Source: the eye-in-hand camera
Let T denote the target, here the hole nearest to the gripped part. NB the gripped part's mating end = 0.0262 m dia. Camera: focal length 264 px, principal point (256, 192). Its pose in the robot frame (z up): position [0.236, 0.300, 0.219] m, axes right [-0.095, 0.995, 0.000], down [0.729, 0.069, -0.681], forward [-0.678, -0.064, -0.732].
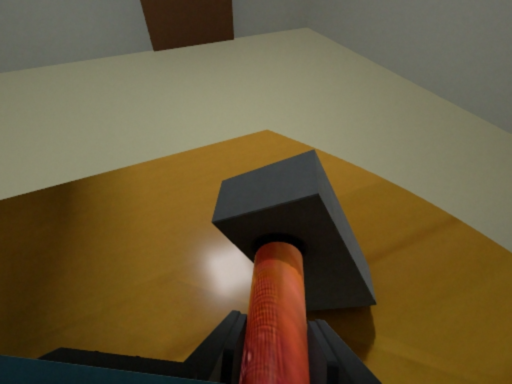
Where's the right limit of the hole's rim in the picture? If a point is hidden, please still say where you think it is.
(306, 250)

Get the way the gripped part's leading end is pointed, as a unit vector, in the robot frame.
[-0.98, 0.00, -0.22]

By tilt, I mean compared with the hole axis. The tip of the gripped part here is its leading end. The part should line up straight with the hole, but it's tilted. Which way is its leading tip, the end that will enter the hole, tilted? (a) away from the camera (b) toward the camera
a

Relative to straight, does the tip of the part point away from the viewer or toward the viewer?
away

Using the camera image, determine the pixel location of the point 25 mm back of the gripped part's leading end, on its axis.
(277, 298)

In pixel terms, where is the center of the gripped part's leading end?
(278, 258)

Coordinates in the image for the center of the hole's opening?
(279, 248)

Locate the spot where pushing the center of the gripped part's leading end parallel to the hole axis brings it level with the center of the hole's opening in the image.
(278, 252)

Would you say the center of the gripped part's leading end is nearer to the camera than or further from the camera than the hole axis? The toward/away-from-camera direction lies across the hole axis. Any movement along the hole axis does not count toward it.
Further

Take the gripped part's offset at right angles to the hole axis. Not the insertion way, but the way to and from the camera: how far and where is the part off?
4.3 mm too far from the camera

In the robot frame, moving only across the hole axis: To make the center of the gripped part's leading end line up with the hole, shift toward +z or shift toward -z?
+z

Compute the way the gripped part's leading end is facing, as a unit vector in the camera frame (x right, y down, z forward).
[0.09, -0.56, 0.82]

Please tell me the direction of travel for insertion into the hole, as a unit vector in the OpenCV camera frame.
[0.09, -0.73, 0.68]

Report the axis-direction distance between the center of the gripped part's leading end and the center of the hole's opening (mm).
3.4

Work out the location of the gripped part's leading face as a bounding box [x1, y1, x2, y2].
[255, 241, 302, 273]
